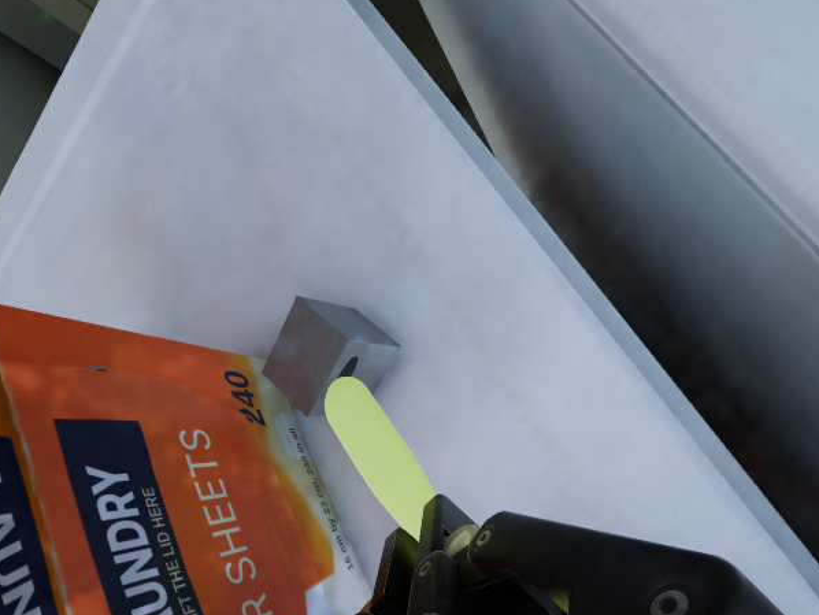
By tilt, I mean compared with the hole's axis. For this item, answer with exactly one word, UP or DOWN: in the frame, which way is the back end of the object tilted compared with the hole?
DOWN

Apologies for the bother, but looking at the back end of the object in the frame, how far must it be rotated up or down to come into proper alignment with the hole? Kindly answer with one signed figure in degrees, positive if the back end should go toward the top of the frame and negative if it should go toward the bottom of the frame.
+13°

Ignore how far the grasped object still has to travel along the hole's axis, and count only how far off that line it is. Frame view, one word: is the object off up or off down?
down

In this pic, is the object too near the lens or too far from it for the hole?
Too near
